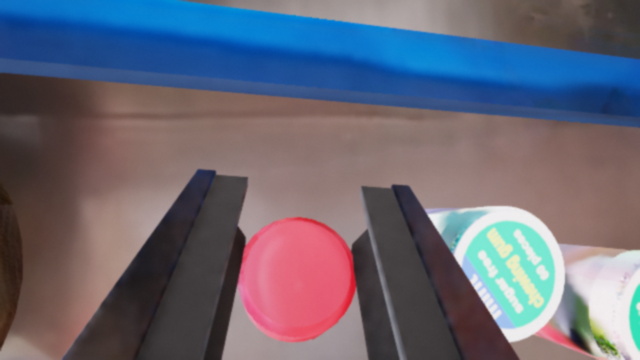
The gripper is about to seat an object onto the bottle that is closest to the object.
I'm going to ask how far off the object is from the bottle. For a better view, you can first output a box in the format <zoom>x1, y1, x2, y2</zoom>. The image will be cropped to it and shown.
<zoom>200, 160, 380, 340</zoom>
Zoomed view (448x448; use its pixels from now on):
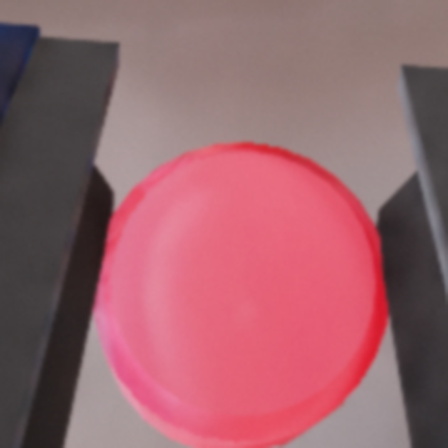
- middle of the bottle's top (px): (268, 350)
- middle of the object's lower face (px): (234, 315)
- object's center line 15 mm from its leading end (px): (242, 287)
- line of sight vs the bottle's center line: 16 degrees
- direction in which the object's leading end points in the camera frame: [-0.10, 0.40, 0.91]
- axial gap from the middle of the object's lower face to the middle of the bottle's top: 14 mm
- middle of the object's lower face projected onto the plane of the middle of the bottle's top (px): (214, 296)

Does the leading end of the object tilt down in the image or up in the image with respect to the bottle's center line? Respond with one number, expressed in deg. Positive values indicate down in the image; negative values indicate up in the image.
19

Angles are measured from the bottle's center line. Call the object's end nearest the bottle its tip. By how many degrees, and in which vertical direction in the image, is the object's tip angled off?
19° down

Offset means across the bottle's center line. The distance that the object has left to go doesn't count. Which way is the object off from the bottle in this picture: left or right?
left

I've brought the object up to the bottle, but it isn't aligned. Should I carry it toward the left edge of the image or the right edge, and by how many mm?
The right edge, 7 mm

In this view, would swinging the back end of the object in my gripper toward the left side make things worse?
Yes

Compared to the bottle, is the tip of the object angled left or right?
Right.

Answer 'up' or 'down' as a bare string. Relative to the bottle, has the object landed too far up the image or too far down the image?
up

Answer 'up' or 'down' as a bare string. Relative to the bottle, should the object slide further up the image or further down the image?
down
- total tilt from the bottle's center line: 20 degrees
